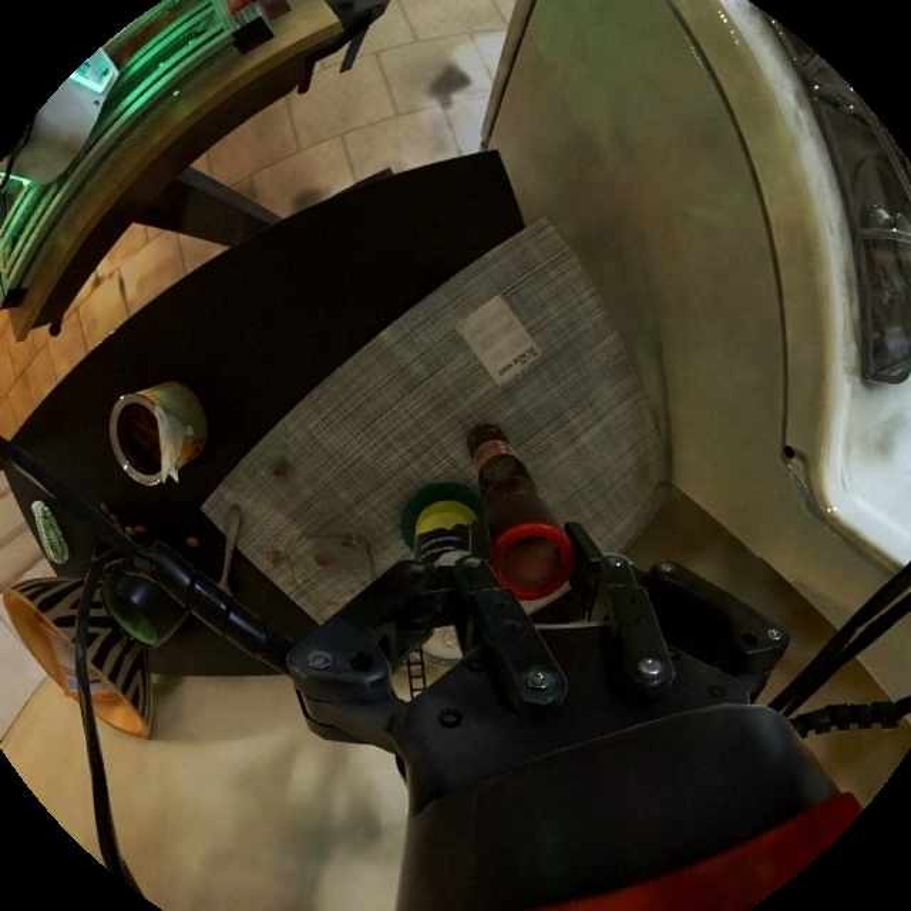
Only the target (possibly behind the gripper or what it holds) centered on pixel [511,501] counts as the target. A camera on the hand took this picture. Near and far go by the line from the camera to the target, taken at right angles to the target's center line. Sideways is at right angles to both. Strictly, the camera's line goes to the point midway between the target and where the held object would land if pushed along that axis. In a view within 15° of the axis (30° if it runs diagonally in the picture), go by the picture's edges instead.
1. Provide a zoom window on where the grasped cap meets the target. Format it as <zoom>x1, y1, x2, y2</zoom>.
<zoom>420, 430, 600, 610</zoom>
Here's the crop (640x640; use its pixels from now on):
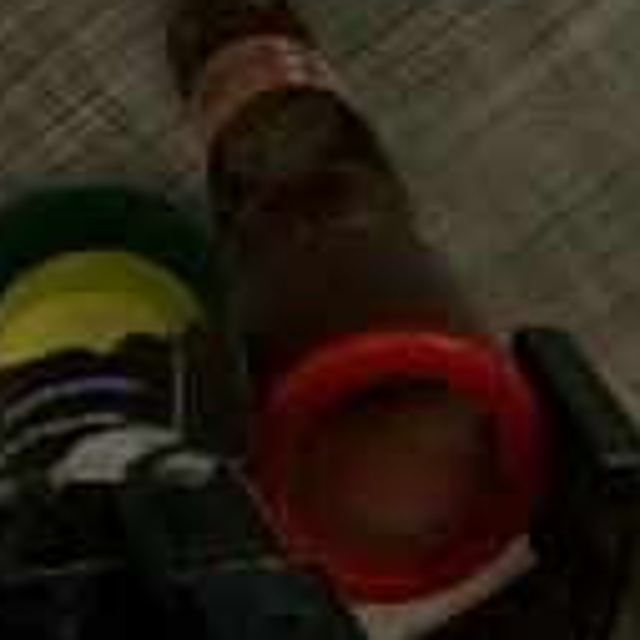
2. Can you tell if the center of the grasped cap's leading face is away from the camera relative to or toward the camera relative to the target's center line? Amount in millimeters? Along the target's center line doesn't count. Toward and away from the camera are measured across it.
Toward, 1.5 mm
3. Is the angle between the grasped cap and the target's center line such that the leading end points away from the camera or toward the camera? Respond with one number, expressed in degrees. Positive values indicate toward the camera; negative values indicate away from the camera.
-7.7
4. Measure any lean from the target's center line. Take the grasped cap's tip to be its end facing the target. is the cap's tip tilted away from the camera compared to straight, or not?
yes
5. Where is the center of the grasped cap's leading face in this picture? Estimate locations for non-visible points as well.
(350, 351)
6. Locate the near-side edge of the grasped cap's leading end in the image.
(306, 232)
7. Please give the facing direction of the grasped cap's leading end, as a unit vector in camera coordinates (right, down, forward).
[0.04, -0.24, 0.97]
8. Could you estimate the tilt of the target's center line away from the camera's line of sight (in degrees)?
29.6°
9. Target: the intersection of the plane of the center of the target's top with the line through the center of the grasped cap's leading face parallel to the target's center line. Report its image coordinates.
(313, 248)
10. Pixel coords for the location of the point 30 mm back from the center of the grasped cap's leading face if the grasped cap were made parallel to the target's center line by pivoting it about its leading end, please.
(395, 479)
